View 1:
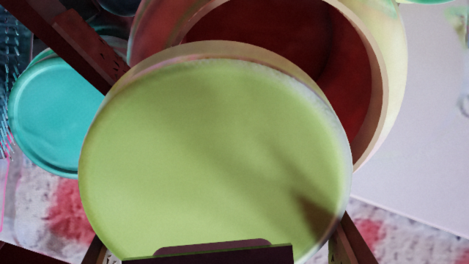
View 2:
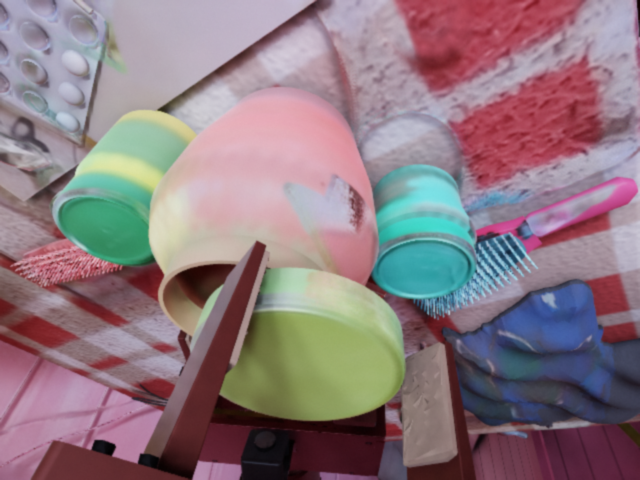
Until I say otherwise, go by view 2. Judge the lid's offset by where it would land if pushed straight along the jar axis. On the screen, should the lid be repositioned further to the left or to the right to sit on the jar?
It should be repositioned further to the left.

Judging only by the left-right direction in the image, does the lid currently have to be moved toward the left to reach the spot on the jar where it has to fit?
Yes

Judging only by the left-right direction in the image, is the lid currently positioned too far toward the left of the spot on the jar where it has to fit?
No

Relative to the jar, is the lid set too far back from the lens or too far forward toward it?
Too far forward toward the lens, 7 mm.

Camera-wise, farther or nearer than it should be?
Nearer

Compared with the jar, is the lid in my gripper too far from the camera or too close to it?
It's too close to the camera.

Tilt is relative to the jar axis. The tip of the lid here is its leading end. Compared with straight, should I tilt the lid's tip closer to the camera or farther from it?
Closer to the camera.

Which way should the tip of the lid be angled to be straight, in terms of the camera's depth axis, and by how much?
Toward the camera, 6.5°

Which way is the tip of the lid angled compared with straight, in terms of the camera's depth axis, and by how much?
Away from the camera, 6.5°
